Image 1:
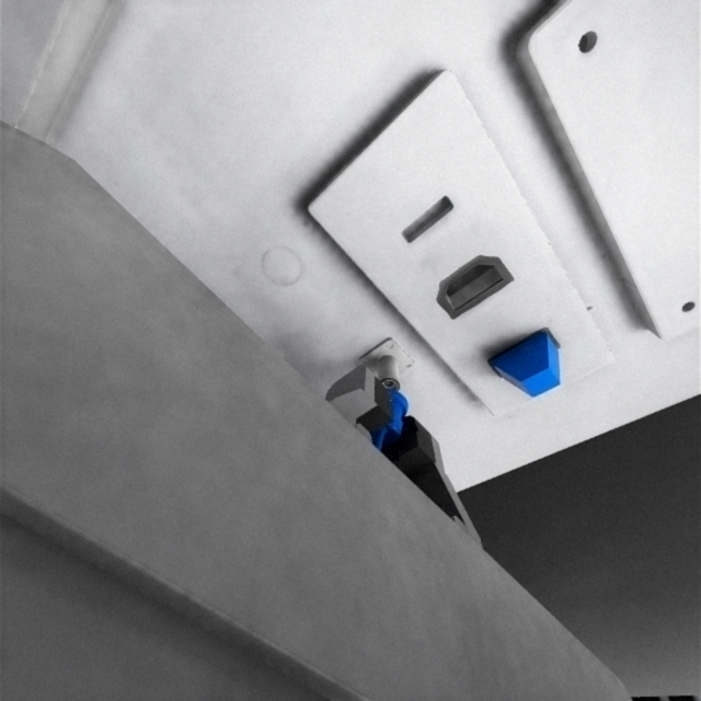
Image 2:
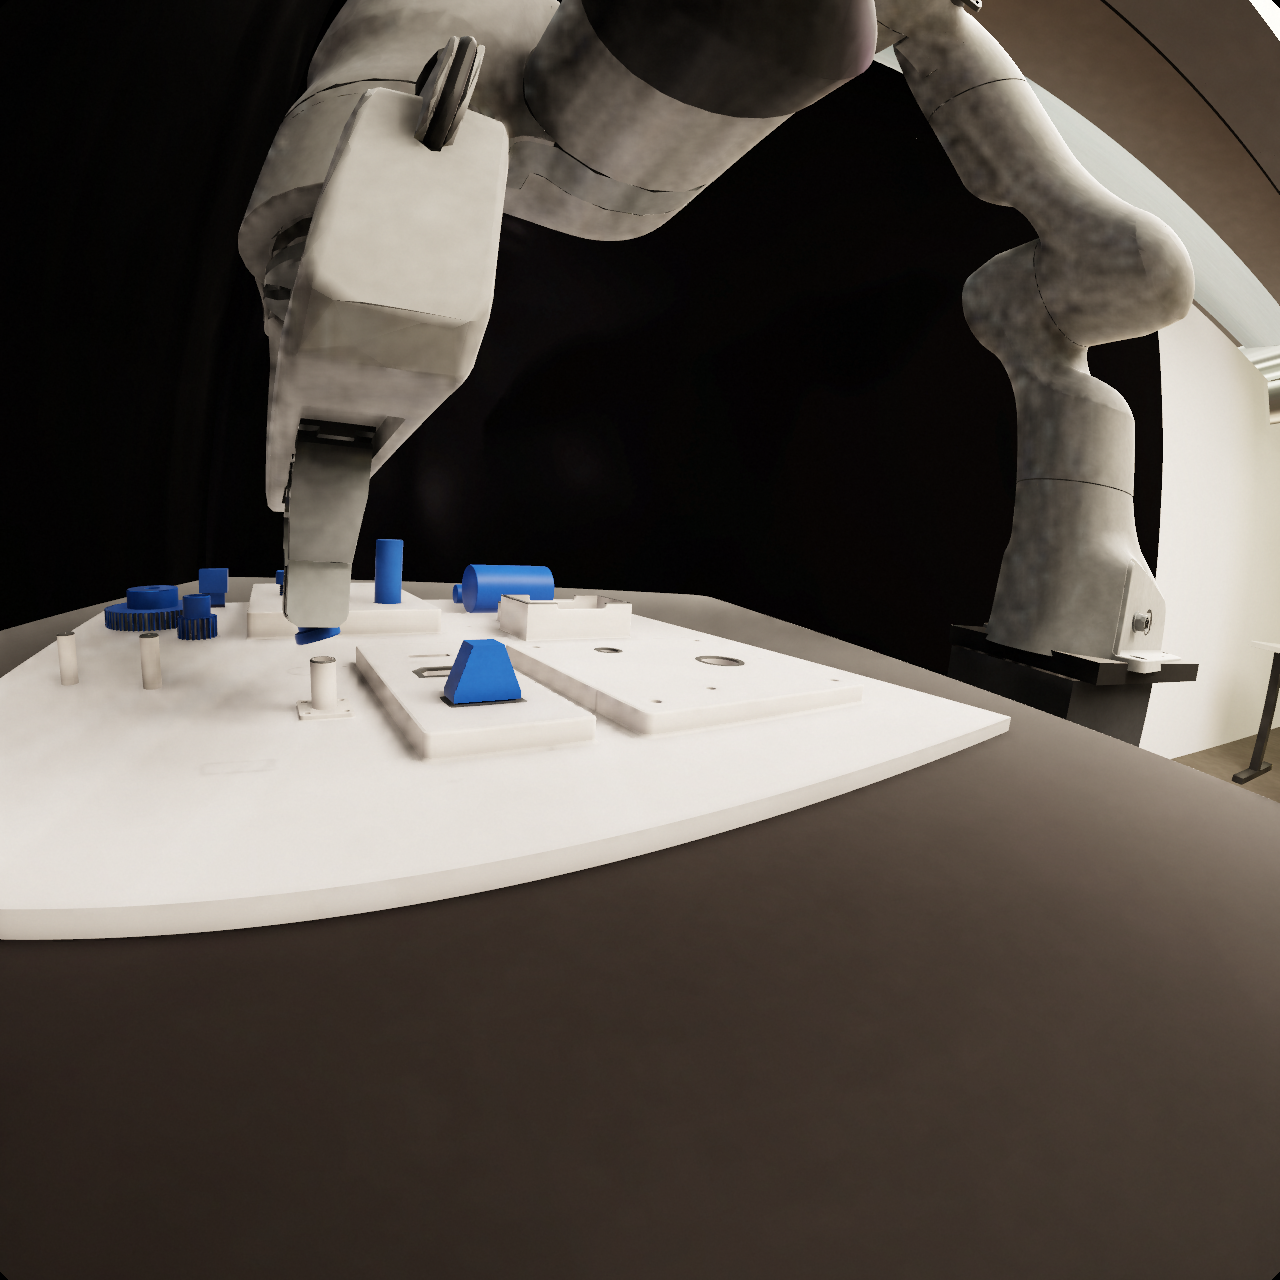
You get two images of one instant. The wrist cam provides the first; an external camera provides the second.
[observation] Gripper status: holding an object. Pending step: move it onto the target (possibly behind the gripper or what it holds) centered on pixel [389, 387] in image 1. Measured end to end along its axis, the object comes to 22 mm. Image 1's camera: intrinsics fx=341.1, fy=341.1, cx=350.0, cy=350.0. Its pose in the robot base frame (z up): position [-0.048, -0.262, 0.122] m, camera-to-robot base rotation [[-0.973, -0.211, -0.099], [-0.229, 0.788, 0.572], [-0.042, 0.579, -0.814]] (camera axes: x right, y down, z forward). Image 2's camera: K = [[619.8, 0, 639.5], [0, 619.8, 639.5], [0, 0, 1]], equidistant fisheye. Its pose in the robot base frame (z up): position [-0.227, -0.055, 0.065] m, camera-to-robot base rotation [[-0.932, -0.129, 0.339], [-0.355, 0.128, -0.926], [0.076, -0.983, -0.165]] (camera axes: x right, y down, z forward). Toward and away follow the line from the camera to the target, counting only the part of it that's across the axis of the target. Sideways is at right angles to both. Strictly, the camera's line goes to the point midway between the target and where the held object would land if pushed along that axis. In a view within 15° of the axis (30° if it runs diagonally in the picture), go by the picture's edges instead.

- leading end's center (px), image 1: (389, 401)
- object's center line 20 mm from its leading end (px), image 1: (376, 445)
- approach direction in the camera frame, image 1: [0.04, -0.58, 0.81]
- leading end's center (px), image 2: (318, 639)
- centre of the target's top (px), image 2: (322, 658)
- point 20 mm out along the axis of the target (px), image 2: (322, 593)
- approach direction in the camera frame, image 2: [-0.08, 0.98, 0.16]
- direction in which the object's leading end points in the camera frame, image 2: [0.19, 0.96, 0.20]
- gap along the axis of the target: 6.3 mm
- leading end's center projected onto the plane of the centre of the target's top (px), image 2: (319, 659)
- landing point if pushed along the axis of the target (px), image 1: (388, 390)

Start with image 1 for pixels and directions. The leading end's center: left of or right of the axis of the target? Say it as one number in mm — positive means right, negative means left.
-0.4

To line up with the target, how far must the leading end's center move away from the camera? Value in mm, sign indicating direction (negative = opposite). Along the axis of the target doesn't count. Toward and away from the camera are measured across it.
-1.5

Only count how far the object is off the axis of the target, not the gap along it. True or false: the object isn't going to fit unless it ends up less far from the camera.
True

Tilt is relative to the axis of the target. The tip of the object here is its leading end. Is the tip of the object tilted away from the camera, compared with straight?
No

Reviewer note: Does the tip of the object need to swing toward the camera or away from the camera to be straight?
The tip needs to swing 2.3° away from the camera.

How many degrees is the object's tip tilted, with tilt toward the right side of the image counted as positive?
15.1°

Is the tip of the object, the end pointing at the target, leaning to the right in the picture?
Yes

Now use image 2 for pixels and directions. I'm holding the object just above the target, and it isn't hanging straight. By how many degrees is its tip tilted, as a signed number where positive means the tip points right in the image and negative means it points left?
14.2°

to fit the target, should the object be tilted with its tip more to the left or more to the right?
left
